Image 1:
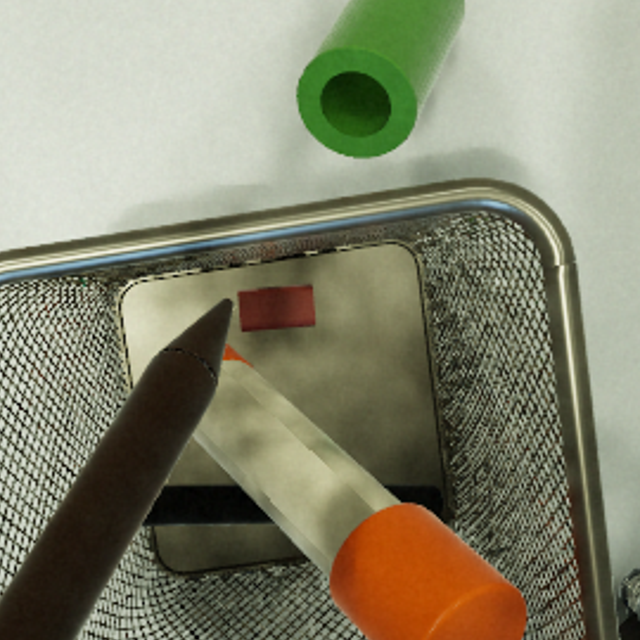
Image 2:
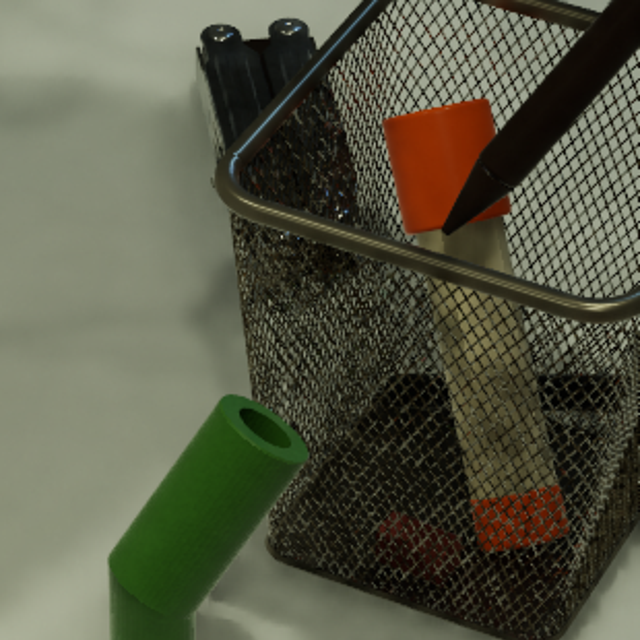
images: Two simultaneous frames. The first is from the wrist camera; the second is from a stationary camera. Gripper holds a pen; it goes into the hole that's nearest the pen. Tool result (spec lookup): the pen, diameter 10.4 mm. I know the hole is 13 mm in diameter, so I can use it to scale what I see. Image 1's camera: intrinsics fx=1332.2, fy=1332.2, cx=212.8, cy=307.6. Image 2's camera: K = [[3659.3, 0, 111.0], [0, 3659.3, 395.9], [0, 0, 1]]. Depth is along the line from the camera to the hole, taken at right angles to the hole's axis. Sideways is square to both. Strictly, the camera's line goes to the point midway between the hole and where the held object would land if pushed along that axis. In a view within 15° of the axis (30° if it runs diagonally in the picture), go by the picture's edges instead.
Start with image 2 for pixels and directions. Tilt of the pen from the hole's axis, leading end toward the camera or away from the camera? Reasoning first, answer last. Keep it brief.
If it were straight, the pen would be seen about 74° from end-on
It's seen about 78° from end-on
Its tail end leans 78 - 74 = 4° away from the camera, so its leading end points toward the camera
Answer: toward
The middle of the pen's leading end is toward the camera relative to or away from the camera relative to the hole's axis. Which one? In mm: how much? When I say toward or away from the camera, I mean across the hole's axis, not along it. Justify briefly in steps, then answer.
Image 2: leading end at (444, 232), hole at (265, 428)
Image 1: leading end at (228, 302), hole at (355, 104)
Let g be the gap along the axis, d the offset away from image 2's camera, and s the offset to the right in image 2
s ≈ 6.2 mm
In image 2 it looks 53.7 mm out along the axis: 0.94 g + 0.34 d = 53.7
In image 1 it looks -2.3 mm across the axis (right is positive): 0.7 d - 0.71 s = -2.3
Solving: g = 56.0 mm, d = 3.0 mm
Answer: away, 3.0 mm
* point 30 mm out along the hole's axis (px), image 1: (307, 190)
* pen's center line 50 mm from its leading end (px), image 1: (77, 553)
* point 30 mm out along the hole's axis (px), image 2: (345, 317)
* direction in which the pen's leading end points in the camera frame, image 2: [-0.62, 0.73, 0.31]
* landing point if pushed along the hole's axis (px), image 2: (292, 441)
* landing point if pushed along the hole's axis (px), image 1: (329, 126)
